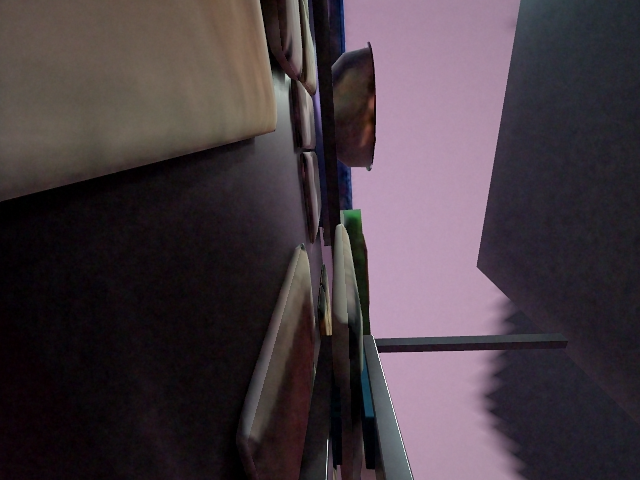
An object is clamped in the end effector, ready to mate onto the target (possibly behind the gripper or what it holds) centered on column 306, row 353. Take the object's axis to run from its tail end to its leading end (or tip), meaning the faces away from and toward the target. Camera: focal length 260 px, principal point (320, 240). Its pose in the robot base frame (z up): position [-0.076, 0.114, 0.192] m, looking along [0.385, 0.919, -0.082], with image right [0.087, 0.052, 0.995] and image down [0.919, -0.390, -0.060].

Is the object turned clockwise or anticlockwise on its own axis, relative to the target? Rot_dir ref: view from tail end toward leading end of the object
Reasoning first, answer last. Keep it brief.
Across its leading end, its midline runs from (332, 248) to (338, 362)
Matched to the target, that would run from (332, 250) to (338, 357)
So it's rolled about 6° clockwise
Answer: clockwise

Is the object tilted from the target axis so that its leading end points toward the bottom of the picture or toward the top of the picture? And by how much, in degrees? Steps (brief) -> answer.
Leading end at (335, 309)
10 mm back along its center line: (349, 308)
If it were straight, that would be at (349, 308)
The difference has a component of 0.3 px toward the bottom of the picture
At about 1.45 px/mm, that's 0.3 / 1.45 = 0.2 mm
Its tail end leans asin(0.2 / 10) = 1° that way, so its leading end points toward the top of the picture
Answer: up, 1°

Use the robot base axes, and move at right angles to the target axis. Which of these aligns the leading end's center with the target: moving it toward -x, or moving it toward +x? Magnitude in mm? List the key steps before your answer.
Move toward the bottom of the picture ≈ 29.2 mm, along [0.74, -0.67, 0.00]
Move further from the camera ≈ 9.2 mm, along [0.67, 0.74, 0.00]
x: 29.2 × 0.74 + 9.2 × 0.67 = 27.8 mm
Answer: +x, 27.8 mm

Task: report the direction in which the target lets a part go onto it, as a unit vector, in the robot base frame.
[0.00, 0.00, -1.00]

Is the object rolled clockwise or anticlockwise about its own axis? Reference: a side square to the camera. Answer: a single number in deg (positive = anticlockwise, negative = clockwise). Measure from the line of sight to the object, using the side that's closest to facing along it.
32

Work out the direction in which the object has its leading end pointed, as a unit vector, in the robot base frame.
[-0.02, 0.00, -1.00]

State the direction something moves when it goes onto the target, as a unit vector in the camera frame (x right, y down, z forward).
[-0.99, 0.06, 0.08]

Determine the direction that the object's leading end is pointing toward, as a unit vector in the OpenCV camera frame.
[-1.00, 0.04, 0.08]

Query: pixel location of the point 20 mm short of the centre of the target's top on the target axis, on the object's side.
(334, 352)

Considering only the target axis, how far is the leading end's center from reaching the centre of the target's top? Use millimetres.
22.8 mm

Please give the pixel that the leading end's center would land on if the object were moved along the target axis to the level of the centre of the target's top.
(303, 310)

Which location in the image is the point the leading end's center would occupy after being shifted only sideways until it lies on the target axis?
(338, 352)
